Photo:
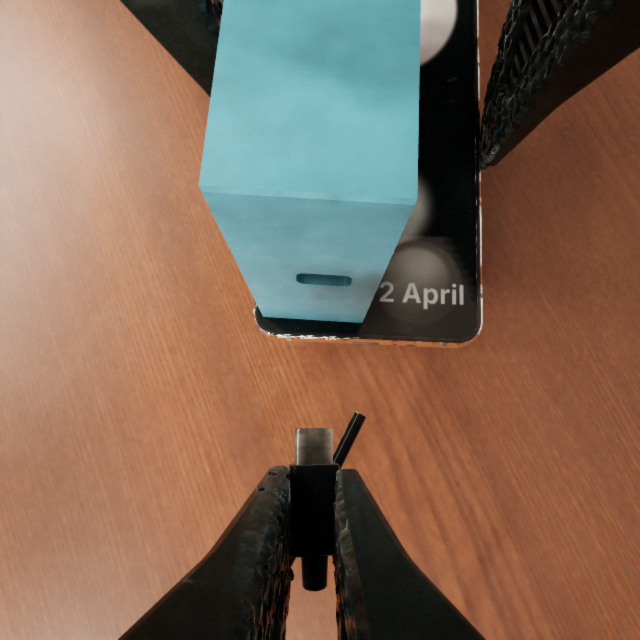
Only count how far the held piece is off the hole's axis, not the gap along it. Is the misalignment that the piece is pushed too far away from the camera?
Yes
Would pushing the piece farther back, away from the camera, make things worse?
Yes
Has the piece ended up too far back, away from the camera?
Yes
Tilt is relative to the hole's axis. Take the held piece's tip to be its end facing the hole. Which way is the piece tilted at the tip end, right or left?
Left
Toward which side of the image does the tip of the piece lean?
Left
